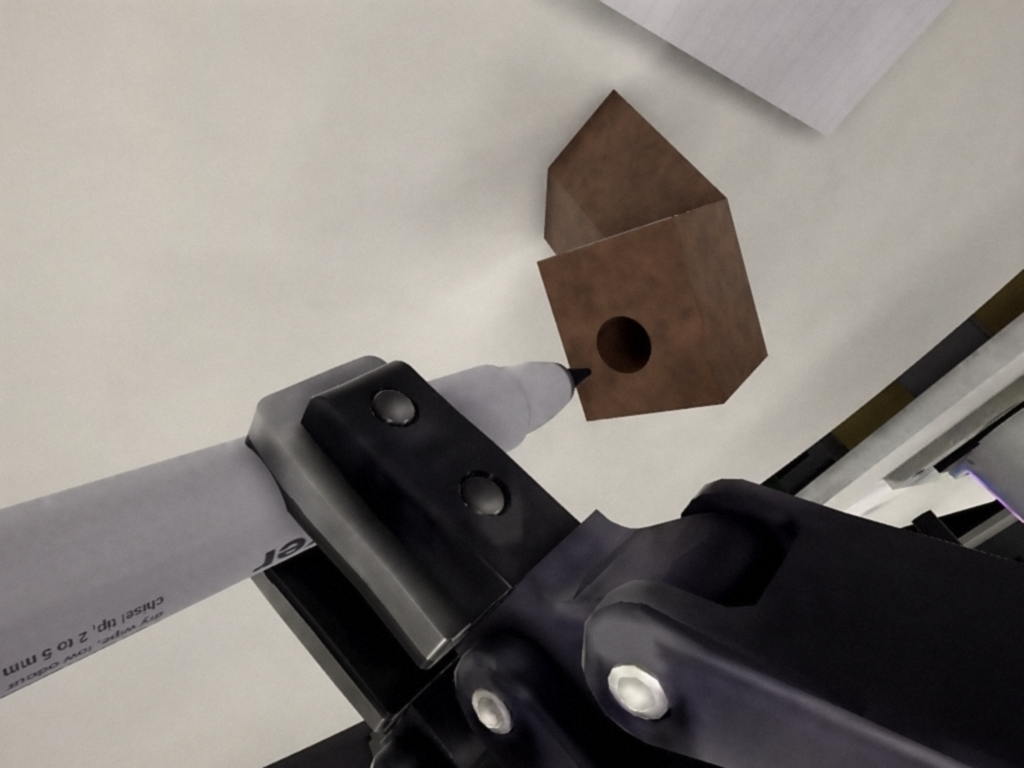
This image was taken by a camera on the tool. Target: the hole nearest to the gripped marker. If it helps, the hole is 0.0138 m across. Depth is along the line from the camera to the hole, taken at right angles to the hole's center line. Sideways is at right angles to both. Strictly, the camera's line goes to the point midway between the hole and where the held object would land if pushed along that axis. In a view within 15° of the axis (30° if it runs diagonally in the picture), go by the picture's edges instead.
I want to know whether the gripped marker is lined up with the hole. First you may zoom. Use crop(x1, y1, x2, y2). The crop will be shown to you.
crop(410, 210, 720, 520)
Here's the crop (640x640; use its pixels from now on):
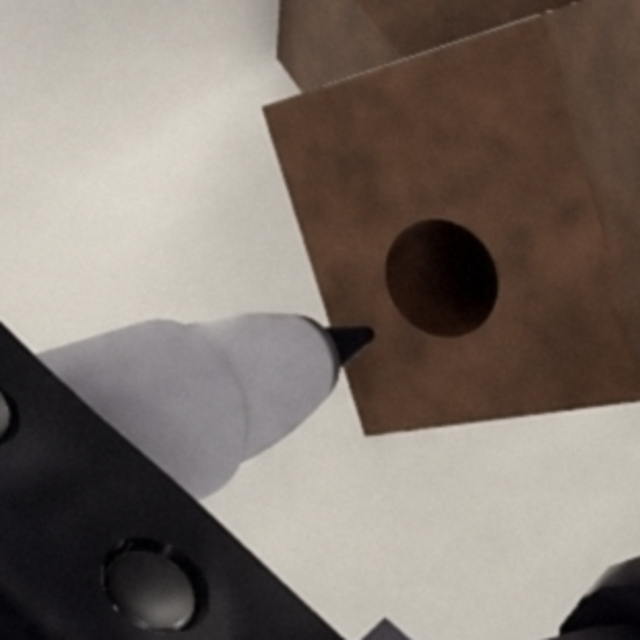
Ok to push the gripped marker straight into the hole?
Not yet. Tilt the gripped marker's back end 7° down in the image and 3° toward the camera, pivoting on its leading end. Then push it straight in.
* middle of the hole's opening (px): (440, 279)
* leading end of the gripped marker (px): (357, 337)
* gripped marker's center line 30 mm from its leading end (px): (153, 417)
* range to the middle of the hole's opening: 15.5 cm
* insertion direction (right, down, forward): [0.56, -0.32, 0.76]
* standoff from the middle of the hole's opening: 20 mm
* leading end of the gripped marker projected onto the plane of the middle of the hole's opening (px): (443, 282)
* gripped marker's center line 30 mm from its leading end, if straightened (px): (186, 448)
